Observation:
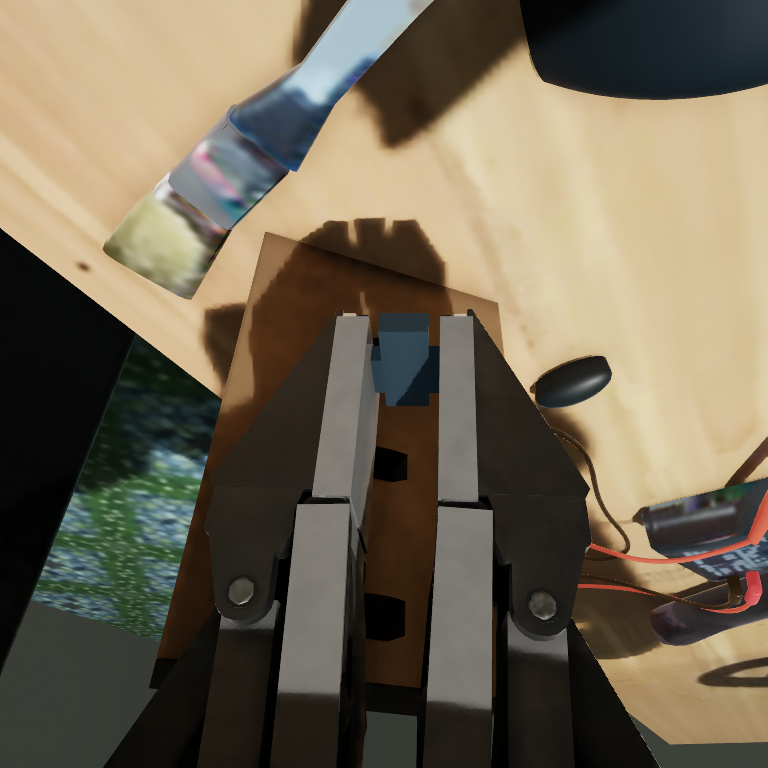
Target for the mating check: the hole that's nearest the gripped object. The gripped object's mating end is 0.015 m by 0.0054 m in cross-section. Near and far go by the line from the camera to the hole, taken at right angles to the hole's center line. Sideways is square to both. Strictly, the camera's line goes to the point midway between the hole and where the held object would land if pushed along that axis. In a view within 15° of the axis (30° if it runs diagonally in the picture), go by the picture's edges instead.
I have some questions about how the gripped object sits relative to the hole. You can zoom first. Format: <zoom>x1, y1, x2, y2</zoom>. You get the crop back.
<zoom>280, 220, 550, 490</zoom>
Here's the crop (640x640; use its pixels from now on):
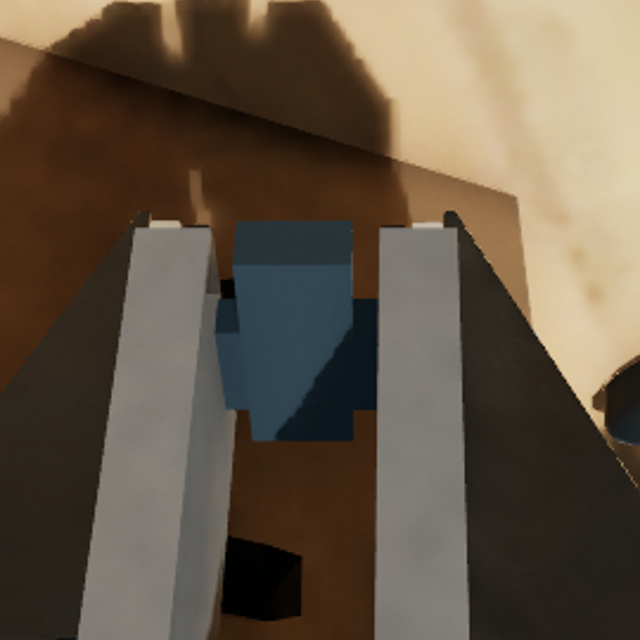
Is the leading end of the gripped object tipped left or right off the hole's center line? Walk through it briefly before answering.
Leading end at (303, 417)
20 mm back along its center line: (295, 271)
If it were straight, that would be at (398, 279)
The difference has a component of 88.7 px left
At about 12.62 px/mm, that's 88.7 / 12.62 = 7.0 mm
Its rear end leans asin(7.0 / 20) = 20° that way, so its leading end points right
So: right
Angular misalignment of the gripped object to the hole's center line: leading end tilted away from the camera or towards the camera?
away
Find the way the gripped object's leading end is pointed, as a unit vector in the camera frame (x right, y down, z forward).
[0.07, 0.59, 0.80]
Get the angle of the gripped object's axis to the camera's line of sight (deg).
35°
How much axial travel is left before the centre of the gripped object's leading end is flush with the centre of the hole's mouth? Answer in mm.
28.3 mm
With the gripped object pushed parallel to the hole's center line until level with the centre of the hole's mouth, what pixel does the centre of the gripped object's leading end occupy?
(202, 565)
